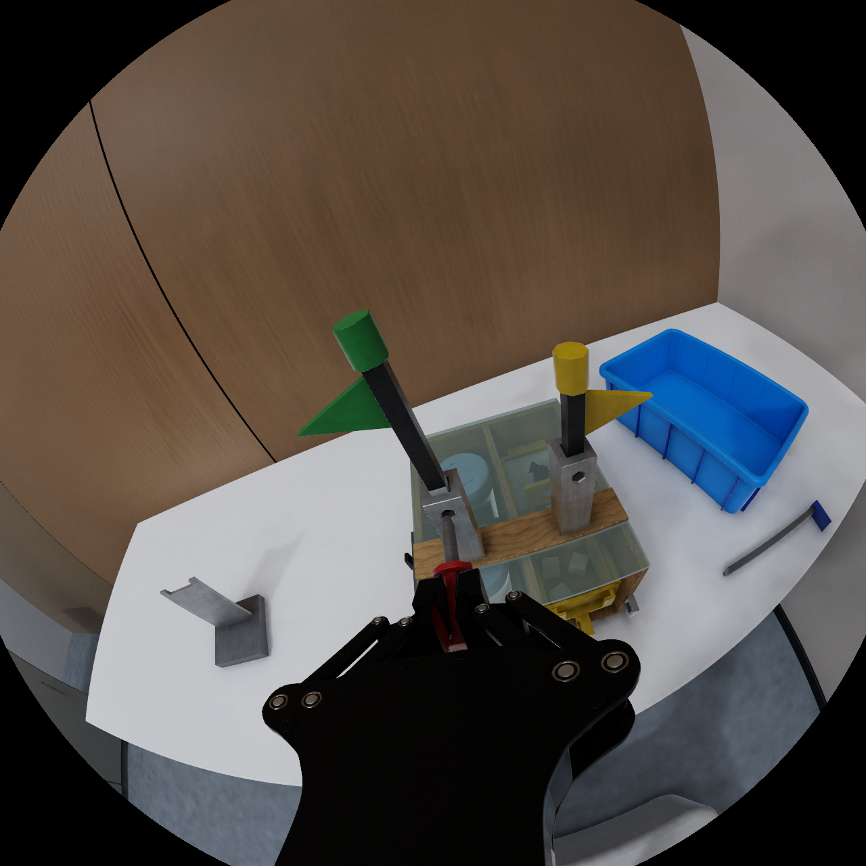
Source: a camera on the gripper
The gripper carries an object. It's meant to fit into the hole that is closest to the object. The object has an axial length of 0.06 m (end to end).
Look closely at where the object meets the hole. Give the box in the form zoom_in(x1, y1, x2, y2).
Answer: zoom_in(380, 450, 500, 570)
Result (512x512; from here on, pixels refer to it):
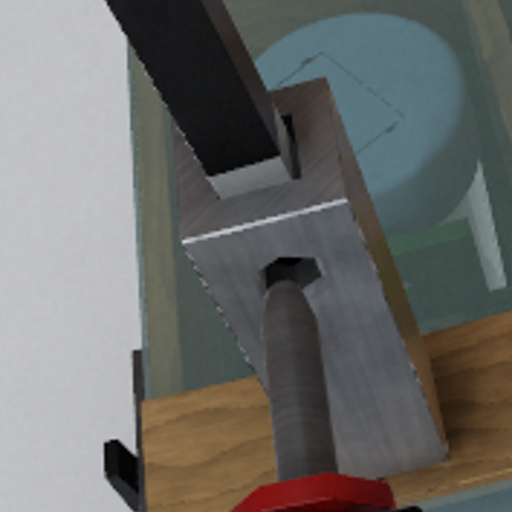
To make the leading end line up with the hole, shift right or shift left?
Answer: right
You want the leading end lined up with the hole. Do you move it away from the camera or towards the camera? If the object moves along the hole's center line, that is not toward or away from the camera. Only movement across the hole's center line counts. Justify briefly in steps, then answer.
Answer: Leading end at (284, 287), hole at (290, 278)
Gap along the axis ≈ 11.2 mm
Pushed straight in, it lands at (273, 207)
Its miss has a component of 73.0 px towards the camera
Scale that way ≈ 5.19 px/mm
Offset = 73.0 / 5.19 = 14.1 mm
=> away
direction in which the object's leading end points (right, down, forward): [-0.08, -0.64, 0.76]
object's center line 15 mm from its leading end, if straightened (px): (300, 405)
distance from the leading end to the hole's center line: 14.1 mm
